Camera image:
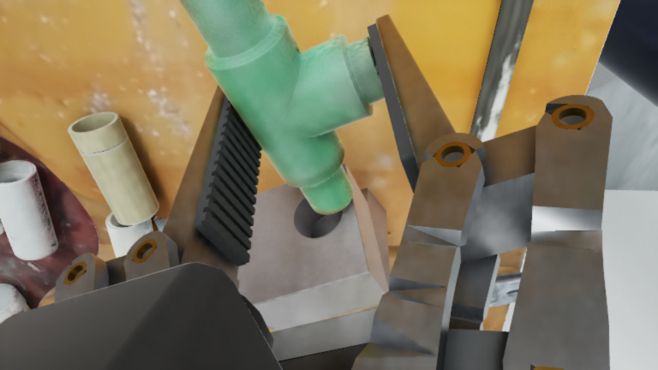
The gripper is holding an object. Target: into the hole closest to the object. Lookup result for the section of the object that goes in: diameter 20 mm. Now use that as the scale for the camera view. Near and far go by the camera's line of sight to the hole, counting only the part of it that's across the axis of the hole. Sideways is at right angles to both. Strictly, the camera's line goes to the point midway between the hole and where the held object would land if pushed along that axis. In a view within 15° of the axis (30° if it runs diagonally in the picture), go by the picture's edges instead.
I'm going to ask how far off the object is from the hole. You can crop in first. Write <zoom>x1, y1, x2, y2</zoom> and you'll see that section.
<zoom>230, 80, 470, 320</zoom>
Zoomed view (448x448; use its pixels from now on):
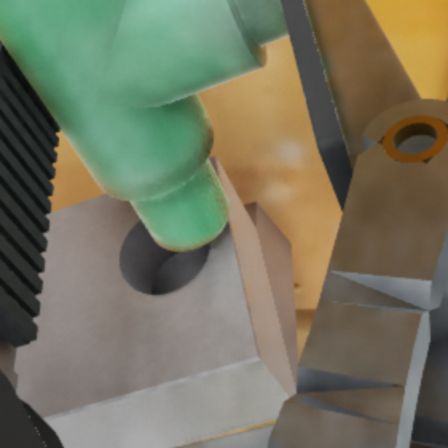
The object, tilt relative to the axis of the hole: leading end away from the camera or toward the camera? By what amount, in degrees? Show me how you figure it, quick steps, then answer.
Leading end at [190, 217]
50 mm back along its center line: [100, 61]
If it were straight, that would be at [98, 82]
The difference has a component of 17.2 px away from the camera
At about 3.59 px/mm, that's 17.2 / 3.59 = 4.8 mm
Its rear end leans asin(4.8 / 50) = 6° that way, so its leading end points toward the camera
Final answer: Toward, 6°
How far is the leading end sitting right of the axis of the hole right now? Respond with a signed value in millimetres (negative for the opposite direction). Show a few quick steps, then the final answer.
Leading end at [190, 217], hole at [164, 250]
Gap along the axis ≈ 5.4 mm
Pushed straight in, it lands at [197, 228]
Its miss has a component of 40.1 px right
Scale that way ≈ 4.15 px/mm
Offset = 40.1 / 4.15 = 9.7 mm
Final answer: 9.7
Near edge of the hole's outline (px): [187, 284]
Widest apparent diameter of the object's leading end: 84 px
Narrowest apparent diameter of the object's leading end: 62 px
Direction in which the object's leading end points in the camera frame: [0.34, 0.60, 0.72]
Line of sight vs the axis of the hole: 36°
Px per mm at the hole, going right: 4.2
